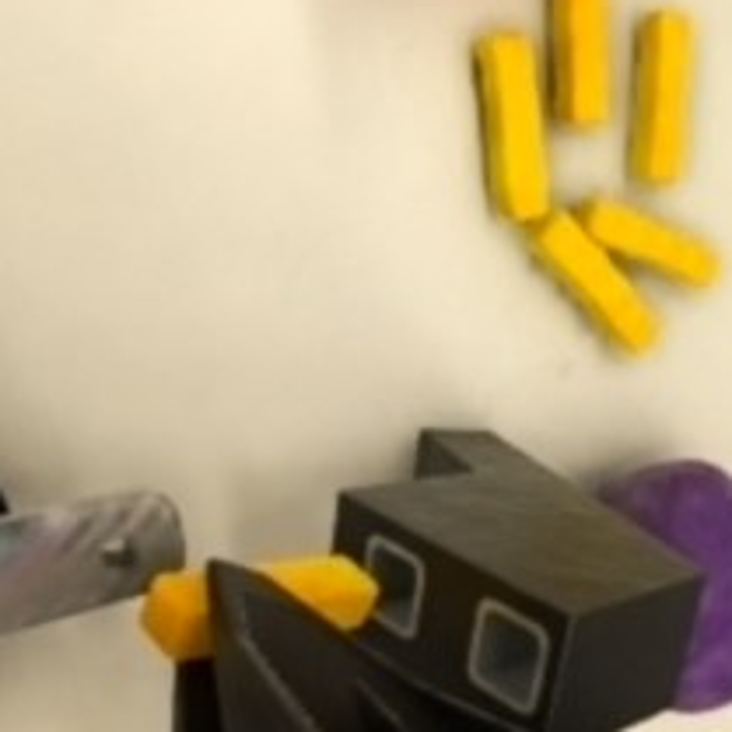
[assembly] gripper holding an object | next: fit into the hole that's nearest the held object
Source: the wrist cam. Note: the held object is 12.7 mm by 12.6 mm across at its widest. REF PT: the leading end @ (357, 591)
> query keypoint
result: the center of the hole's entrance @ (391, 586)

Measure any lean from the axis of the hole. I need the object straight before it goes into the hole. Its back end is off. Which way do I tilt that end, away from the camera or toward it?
Away from the camera.
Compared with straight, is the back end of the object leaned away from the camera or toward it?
Toward the camera
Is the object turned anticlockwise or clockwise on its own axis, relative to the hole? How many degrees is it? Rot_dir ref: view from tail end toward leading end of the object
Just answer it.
clockwise, 15°
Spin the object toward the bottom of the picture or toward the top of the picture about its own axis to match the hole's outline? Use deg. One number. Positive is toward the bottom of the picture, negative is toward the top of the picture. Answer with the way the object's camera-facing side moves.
-15
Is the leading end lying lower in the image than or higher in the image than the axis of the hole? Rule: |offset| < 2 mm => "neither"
neither
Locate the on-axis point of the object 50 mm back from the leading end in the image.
(171, 619)
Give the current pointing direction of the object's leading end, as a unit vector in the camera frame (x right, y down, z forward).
[0.67, 0.08, 0.74]
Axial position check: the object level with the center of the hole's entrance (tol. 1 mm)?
no
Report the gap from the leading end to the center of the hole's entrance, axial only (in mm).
9 mm
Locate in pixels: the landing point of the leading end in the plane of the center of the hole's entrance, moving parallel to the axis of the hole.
(392, 584)
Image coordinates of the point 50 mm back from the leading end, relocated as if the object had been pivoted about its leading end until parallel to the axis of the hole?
(140, 631)
